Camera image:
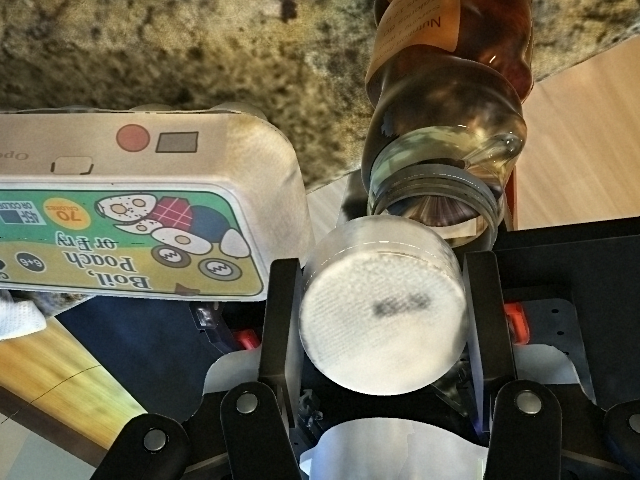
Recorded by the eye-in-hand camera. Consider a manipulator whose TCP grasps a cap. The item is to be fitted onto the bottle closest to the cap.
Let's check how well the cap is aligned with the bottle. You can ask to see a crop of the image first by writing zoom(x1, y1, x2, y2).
zoom(250, 100, 580, 430)
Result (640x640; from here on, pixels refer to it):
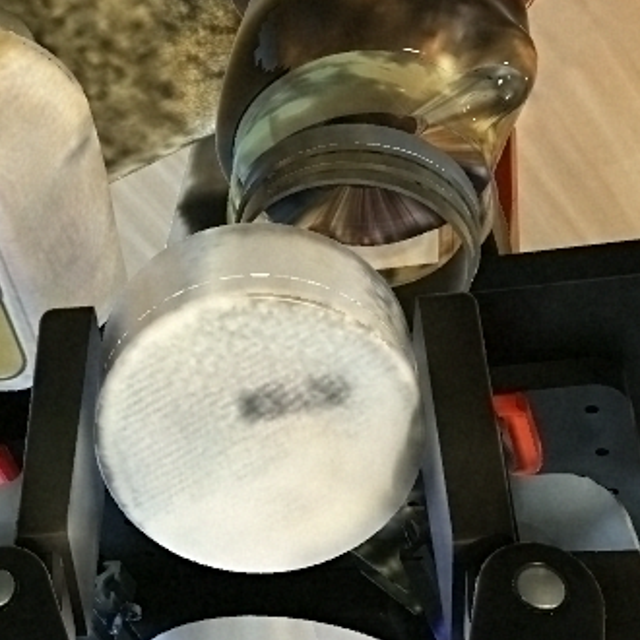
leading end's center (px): (255, 364)
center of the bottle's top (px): (352, 266)
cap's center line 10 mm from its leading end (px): (256, 403)
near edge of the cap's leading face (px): (264, 221)
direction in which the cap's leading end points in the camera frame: [0.06, -0.42, 0.91]
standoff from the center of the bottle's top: 19.2 mm
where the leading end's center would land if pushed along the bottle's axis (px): (272, 260)
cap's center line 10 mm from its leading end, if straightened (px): (245, 424)
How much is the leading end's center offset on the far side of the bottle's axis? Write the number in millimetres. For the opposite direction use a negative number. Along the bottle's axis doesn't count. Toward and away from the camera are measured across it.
1.0
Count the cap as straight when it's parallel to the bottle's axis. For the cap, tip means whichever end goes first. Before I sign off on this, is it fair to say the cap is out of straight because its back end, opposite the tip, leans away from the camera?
No
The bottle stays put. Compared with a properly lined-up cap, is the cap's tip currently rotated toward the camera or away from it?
The tip is rotated 22° away from the camera.
